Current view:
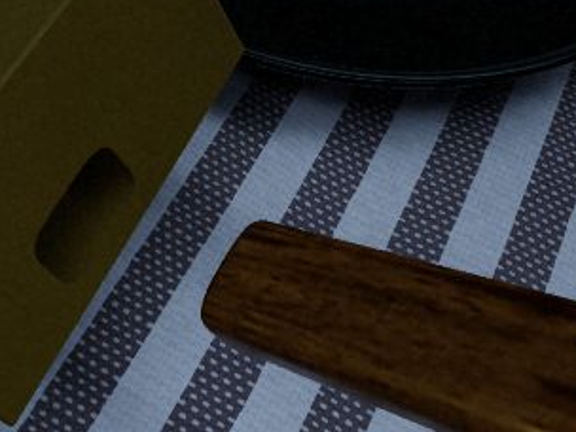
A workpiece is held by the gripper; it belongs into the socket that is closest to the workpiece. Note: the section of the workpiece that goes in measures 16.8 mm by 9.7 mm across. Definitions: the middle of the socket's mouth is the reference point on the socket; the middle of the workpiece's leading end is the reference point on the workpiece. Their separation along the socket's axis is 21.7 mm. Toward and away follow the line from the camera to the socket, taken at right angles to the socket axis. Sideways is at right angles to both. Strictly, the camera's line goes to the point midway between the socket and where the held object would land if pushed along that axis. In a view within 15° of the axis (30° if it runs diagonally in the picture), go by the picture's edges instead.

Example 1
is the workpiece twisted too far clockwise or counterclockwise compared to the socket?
counterclockwise

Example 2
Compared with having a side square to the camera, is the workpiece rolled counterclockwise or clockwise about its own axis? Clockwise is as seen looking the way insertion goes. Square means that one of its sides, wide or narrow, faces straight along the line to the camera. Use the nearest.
clockwise

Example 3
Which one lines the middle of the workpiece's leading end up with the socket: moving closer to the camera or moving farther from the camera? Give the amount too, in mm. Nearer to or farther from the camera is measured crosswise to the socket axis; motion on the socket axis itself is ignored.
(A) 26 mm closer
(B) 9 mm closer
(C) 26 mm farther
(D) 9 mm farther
B

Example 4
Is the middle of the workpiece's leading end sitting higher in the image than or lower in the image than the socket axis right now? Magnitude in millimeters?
lower, 2 mm

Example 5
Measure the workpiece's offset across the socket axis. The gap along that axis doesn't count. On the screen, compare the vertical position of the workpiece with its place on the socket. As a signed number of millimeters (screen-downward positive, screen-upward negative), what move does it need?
-2 mm

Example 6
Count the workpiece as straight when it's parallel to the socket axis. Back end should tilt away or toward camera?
away

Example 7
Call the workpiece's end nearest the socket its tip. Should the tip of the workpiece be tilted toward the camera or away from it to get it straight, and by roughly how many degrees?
Toward the camera, 14°
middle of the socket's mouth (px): [88, 214]
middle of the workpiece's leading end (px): [231, 277]
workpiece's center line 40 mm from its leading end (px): [496, 364]
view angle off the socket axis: 46°
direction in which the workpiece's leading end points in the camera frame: [-0.66, -0.04, 0.75]
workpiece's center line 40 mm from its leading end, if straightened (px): [527, 374]
